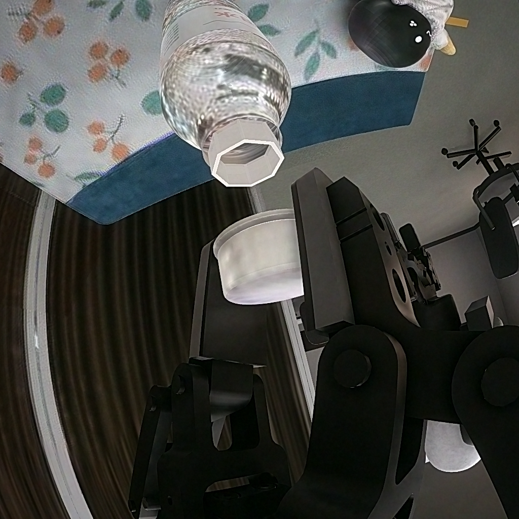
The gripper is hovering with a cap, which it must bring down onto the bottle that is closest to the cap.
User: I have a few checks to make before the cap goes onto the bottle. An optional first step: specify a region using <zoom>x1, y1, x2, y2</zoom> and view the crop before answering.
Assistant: <zoom>160, 40, 420, 300</zoom>
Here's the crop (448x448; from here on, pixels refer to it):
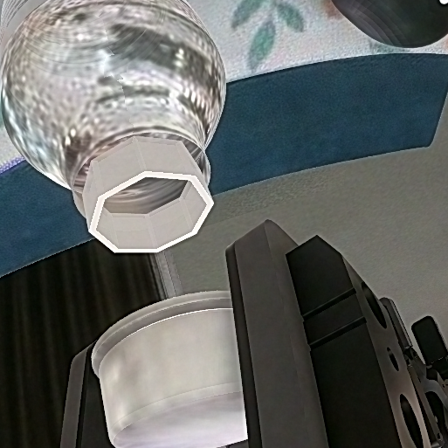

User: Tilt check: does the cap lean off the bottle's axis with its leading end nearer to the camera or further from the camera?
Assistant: further

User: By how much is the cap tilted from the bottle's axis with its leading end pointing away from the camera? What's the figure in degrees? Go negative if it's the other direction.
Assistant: +2.2

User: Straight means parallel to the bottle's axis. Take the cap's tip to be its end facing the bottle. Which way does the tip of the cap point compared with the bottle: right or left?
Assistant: Right

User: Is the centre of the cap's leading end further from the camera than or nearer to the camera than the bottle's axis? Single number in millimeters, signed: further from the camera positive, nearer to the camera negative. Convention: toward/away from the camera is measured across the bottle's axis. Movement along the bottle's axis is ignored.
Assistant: -5.2

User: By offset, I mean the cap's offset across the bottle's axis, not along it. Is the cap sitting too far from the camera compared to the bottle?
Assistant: No

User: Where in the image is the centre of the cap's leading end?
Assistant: (191, 345)

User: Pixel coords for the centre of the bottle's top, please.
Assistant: (151, 216)

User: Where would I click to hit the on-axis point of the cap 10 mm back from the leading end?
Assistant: (204, 405)

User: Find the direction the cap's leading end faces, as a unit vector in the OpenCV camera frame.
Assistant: [-0.19, -0.91, 0.36]

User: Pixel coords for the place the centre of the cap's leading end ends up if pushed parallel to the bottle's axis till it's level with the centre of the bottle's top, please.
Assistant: (148, 199)
